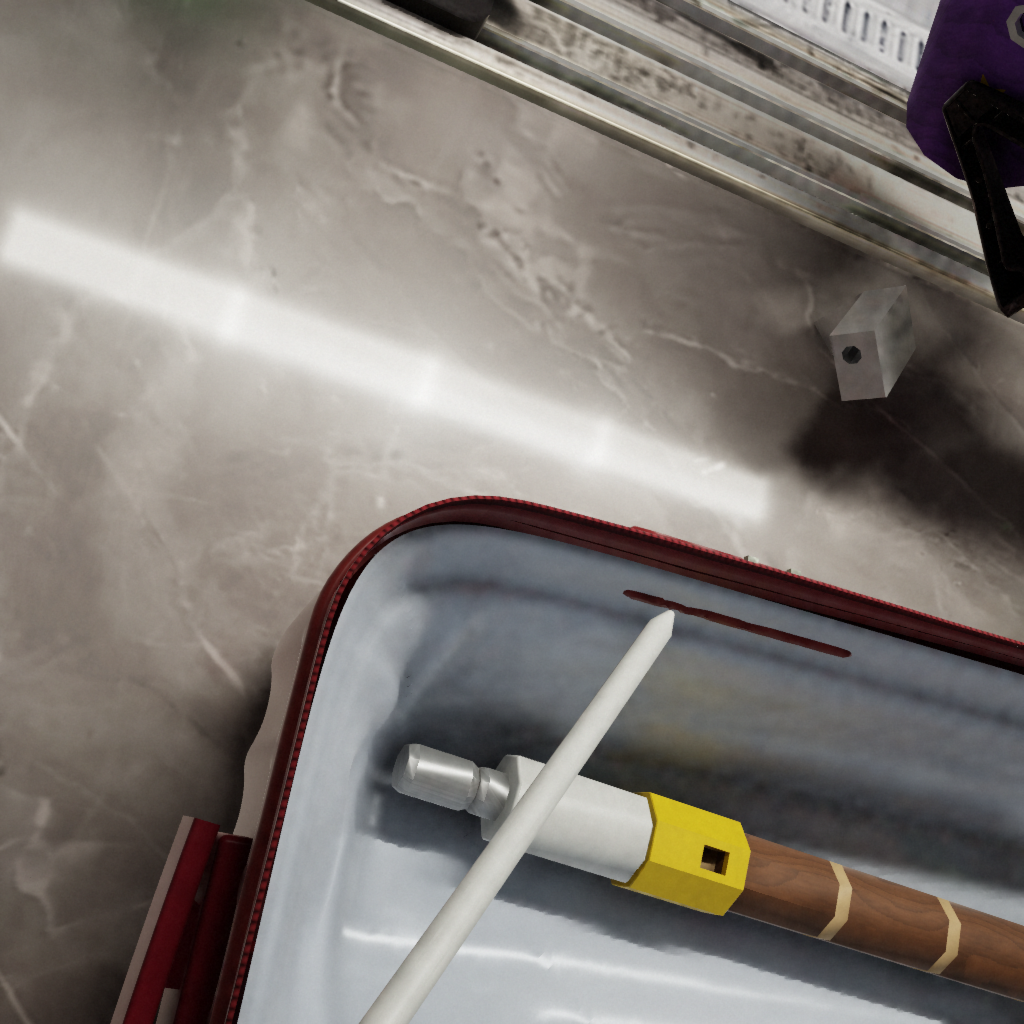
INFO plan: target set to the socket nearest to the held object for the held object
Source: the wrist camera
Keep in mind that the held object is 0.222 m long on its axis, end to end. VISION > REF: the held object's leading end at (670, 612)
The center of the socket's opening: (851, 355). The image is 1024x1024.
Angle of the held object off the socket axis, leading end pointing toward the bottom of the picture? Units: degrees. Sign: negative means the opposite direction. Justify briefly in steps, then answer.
Leading end at (670, 612)
50 mm back along its center line: (581, 740)
If it were straight, that would be at (577, 744)
The difference has a component of 5.0 px toward the top of the picture
At about 3.64 px/mm, that's 5.0 / 3.64 = 1.4 mm
Its back end leans asin(1.4 / 50) = 2° that way, so its leading end points toward the bottom of the picture
So: 2
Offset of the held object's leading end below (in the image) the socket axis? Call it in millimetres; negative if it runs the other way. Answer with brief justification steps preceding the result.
Leading end at (670, 612), socket at (851, 355)
Gap along the axis ≈ 183.5 mm
Pushed straight in, it lands at (862, 342)
Its miss has a component of 14.8 px toward the top of the picture
Scale that way ≈ 2.6 px/mm
Offset = 14.8 / 2.6 = 5.7 mm
So: -5.7
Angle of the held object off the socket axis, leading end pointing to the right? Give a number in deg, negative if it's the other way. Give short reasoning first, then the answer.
Leading end at (670, 612)
50 mm back along its center line: (581, 740)
If it were straight, that would be at (577, 744)
The difference has a component of 3.8 px to the right
At about 4.76 px/mm, that's 3.8 / 4.76 = 0.8 mm
Its back end leans asin(0.8 / 50) = 1° that way, so its leading end points to the left
So: -1
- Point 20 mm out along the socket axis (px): (837, 375)
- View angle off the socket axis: 25°
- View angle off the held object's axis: 39°
